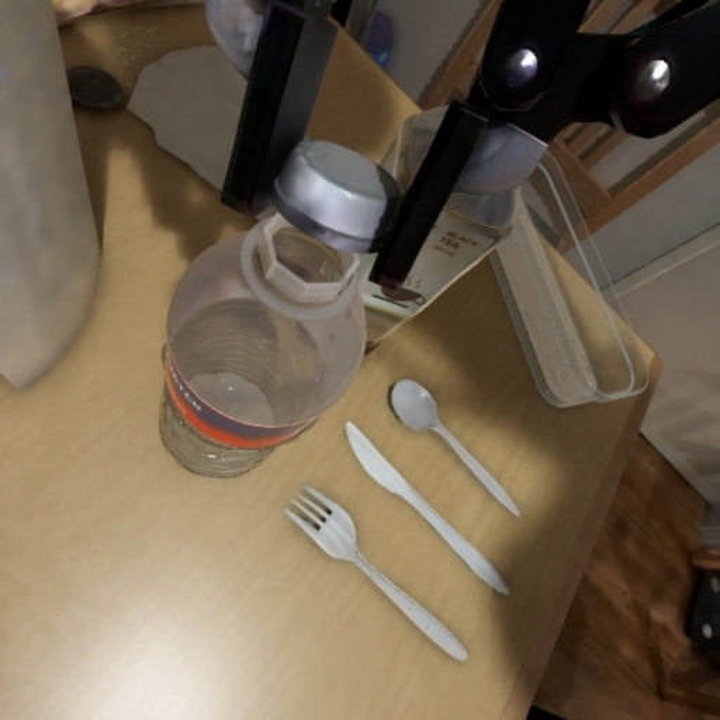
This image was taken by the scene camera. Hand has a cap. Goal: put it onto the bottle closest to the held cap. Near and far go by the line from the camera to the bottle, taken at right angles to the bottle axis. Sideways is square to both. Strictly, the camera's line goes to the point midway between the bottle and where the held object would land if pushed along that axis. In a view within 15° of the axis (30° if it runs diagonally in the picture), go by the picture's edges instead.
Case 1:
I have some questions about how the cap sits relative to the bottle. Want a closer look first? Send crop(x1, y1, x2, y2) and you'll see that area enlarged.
crop(220, 110, 450, 340)
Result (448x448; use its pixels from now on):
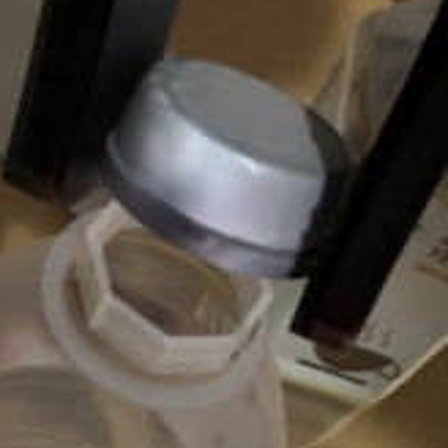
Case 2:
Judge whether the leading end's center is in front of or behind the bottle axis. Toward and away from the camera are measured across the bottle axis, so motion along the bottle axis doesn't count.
Behind
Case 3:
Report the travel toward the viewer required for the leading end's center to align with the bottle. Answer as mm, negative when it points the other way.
4.6
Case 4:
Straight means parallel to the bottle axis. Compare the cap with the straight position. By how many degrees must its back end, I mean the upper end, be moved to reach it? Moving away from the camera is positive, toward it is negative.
-23°
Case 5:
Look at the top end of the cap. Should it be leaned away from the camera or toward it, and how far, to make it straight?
Toward the camera, 23 degrees
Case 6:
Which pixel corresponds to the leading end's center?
(220, 204)
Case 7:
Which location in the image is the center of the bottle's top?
(183, 262)
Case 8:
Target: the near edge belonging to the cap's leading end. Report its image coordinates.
(187, 254)
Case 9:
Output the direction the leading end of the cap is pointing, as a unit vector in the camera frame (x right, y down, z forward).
[-0.39, 0.68, 0.62]
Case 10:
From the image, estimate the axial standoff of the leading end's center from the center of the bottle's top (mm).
7.4 mm
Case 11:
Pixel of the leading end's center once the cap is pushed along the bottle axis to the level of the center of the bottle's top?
(201, 240)
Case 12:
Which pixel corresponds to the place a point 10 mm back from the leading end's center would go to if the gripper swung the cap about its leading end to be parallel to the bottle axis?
(251, 148)
